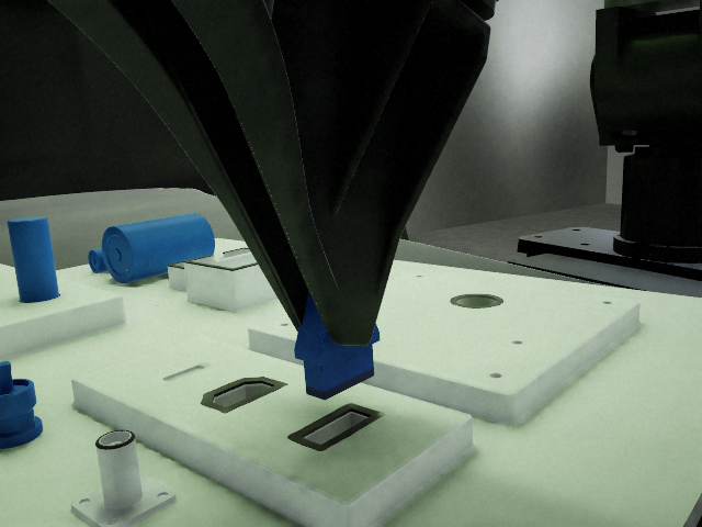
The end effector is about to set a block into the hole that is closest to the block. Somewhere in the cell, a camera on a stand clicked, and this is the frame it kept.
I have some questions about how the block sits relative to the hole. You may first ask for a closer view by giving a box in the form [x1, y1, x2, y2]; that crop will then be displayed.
[250, 300, 420, 470]
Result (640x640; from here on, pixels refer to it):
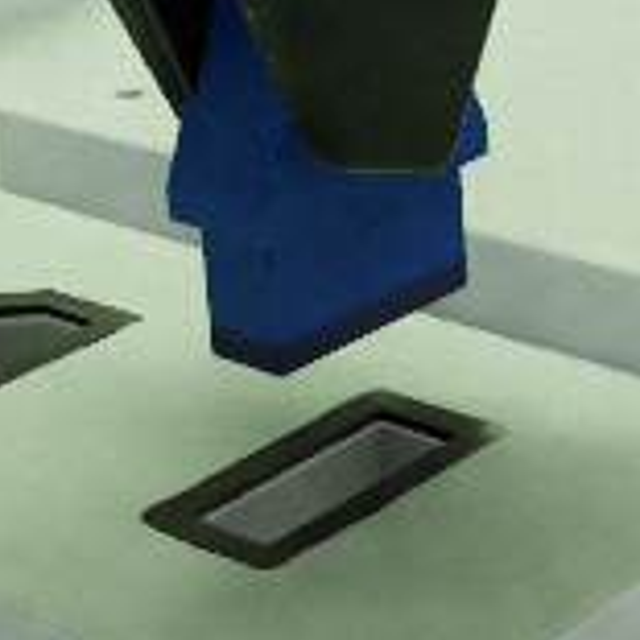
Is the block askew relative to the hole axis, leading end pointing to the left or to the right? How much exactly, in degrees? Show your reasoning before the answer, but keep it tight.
Leading end at (343, 319)
10 mm back along its center line: (332, 178)
If it were straight, that would be at (335, 178)
The difference has a component of 2.6 px to the left
At about 14.98 px/mm, that's 2.6 / 14.98 = 0.2 mm
Its rear end leans asin(0.2 / 10) = 1° that way, so its leading end points to the right
=> 1 deg right
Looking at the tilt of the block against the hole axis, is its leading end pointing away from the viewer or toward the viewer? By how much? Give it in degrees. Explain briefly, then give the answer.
If it were straight, the block would be seen about 67° from end-on
It's seen about 67° from end-on
Its rear end leans 67 - 67 = 0°
=> 0 deg
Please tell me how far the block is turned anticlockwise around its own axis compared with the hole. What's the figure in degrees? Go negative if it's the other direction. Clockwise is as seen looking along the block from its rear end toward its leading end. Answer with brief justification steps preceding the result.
Across its leading end, its midline runs from (245, 366) to (433, 275)
Matched to the hole, that would run from (248, 367) to (430, 274)
So it's rolled about 2° clockwise
=> -2
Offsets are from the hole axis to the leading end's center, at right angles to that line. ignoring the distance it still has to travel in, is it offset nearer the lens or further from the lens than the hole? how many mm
further from the lens, 3.8 mm
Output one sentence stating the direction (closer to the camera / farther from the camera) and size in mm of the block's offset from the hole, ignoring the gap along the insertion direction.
The block is 3.8 mm farther from the camera.
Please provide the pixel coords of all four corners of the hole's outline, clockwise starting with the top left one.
(183, 513), (379, 407), (461, 434), (266, 546)
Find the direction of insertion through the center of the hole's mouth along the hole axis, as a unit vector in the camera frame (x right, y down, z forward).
[0.05, 0.98, 0.21]
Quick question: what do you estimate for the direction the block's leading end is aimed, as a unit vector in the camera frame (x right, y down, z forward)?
[0.07, 0.98, 0.21]
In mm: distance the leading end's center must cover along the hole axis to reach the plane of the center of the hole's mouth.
9.3 mm
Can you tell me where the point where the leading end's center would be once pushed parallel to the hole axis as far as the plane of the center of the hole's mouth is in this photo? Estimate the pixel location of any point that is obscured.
(350, 446)
